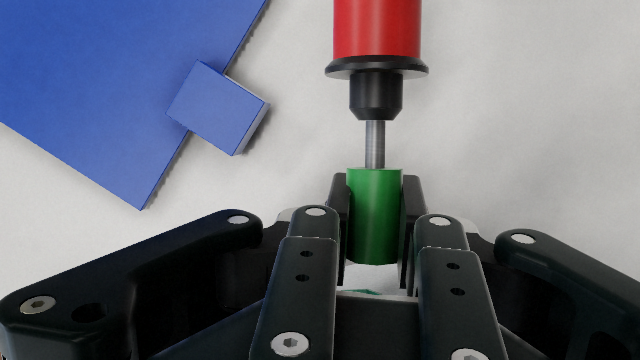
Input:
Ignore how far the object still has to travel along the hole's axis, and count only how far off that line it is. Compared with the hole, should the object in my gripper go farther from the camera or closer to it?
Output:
It should go closer to the camera.
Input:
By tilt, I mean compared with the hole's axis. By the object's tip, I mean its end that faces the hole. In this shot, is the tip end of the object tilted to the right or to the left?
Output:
It's tilted to the left.
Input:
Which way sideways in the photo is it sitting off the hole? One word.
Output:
right
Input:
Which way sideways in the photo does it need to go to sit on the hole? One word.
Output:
left
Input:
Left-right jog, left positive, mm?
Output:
11 mm
